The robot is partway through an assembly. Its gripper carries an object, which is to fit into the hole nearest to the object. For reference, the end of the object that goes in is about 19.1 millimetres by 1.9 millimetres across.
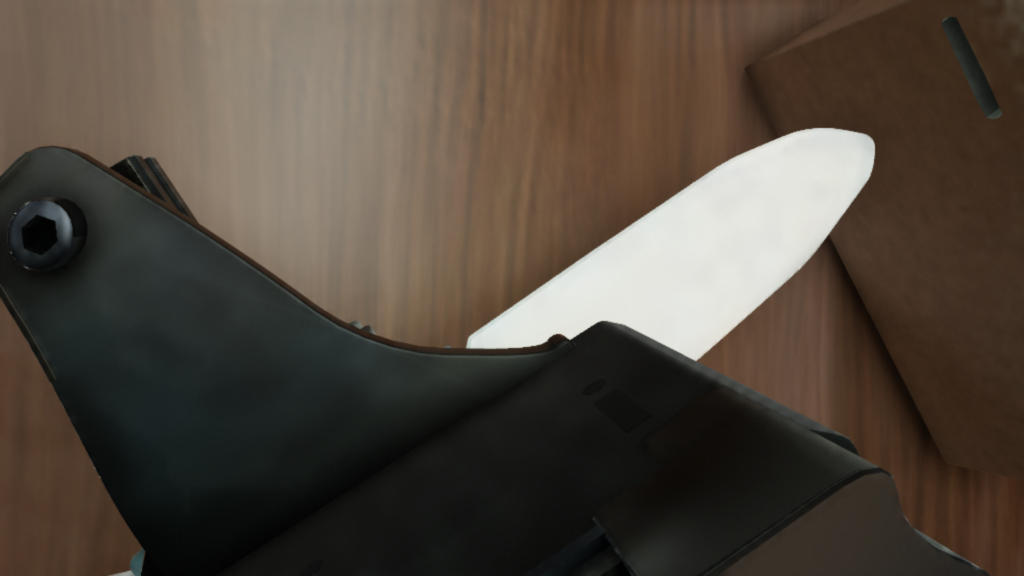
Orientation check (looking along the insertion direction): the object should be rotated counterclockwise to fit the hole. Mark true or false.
False
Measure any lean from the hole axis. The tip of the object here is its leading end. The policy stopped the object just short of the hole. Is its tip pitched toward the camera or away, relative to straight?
Its tip is pitched toward the camera.
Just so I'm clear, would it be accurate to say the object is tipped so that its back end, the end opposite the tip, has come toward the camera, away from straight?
No
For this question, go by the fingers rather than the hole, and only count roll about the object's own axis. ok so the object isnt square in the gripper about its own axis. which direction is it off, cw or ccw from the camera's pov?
ccw
